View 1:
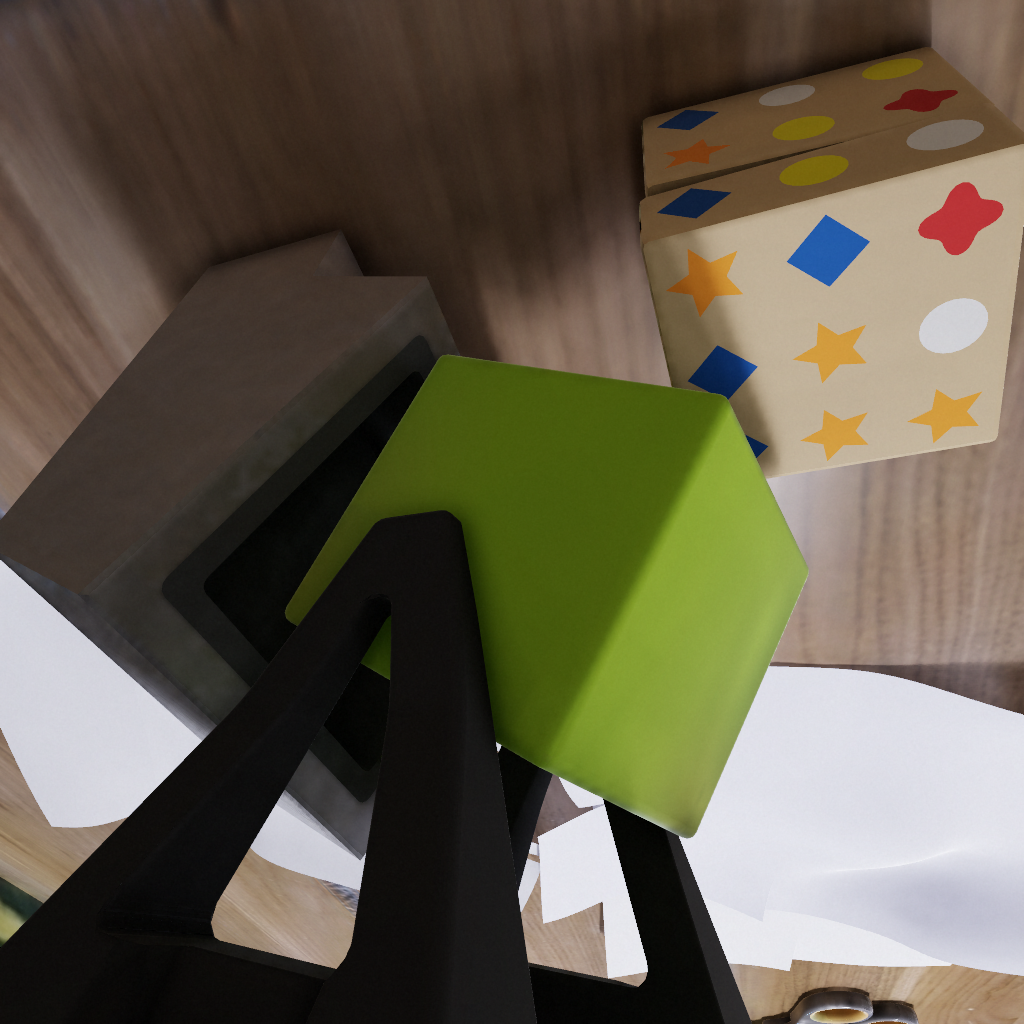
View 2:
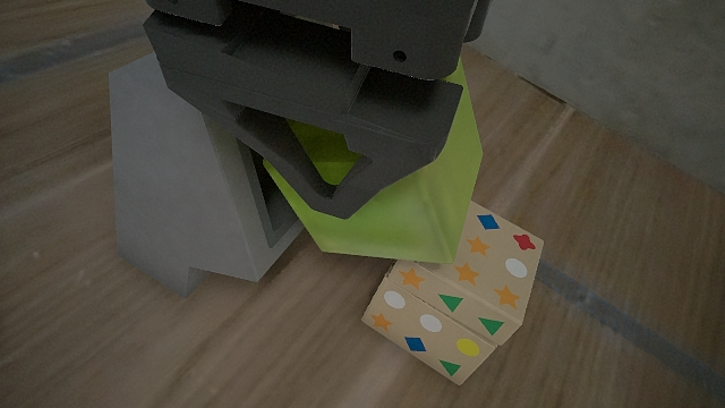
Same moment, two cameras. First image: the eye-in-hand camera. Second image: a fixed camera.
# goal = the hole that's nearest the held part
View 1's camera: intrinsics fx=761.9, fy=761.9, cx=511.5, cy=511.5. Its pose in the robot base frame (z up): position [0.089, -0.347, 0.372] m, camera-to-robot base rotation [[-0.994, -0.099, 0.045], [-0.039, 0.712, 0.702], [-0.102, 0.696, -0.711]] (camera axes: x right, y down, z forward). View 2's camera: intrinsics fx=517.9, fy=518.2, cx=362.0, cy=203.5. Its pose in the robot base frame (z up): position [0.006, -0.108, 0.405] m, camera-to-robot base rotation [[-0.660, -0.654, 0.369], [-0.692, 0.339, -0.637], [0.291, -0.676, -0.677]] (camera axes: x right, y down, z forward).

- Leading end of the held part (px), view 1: [452, 547]
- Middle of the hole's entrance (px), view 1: [391, 577]
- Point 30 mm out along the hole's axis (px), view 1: [511, 617]
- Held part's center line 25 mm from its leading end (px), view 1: [548, 584]
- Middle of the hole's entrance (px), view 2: [298, 132]
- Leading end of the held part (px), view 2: [320, 157]
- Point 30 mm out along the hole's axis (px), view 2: [365, 137]
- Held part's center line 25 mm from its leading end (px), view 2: [375, 157]
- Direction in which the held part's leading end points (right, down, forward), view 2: [-0.89, -0.05, 0.46]
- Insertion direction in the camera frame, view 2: [-0.90, -0.13, 0.42]
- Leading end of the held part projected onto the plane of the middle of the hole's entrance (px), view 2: [303, 155]
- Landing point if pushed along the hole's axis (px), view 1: [422, 539]
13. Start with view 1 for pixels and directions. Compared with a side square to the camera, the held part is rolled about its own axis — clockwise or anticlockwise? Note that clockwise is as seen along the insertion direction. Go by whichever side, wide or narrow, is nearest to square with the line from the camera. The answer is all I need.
Clockwise
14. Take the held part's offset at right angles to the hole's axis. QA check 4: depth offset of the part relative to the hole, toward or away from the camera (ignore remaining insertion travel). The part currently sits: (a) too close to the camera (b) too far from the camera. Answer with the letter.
b
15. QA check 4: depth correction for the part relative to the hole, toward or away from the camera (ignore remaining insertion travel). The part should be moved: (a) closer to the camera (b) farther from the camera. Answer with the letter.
a
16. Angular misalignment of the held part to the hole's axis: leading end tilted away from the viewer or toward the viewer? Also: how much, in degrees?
Away, 3 degrees
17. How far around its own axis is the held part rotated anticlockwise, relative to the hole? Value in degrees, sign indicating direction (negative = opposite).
18
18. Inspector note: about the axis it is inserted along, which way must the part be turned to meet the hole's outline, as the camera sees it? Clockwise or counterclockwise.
clockwise
